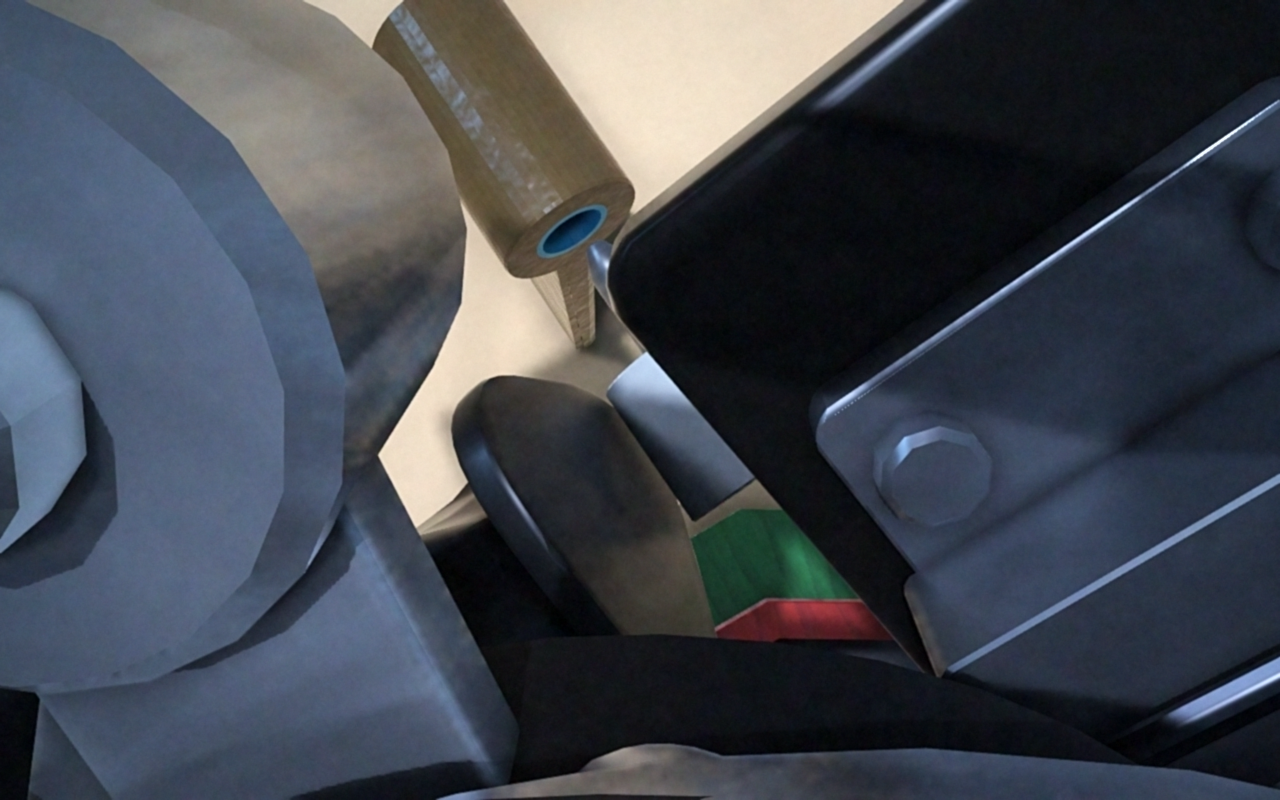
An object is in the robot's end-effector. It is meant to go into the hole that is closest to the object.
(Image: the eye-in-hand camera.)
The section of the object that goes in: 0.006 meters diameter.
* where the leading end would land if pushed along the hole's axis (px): (569, 208)
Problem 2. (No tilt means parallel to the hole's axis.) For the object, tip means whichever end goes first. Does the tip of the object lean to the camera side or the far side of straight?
It leans to the camera side, by 4°.
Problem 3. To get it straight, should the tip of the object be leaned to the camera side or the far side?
Lean it 4° to the far side.
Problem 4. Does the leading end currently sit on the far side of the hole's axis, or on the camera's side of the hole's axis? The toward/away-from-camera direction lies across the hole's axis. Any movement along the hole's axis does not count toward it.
camera's side
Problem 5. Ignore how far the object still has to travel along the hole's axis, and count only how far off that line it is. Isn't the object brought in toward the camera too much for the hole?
Yes
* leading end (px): (593, 244)
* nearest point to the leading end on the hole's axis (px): (595, 266)
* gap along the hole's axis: 6.2 mm
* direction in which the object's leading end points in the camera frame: [-0.56, -0.81, 0.14]
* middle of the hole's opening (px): (572, 231)
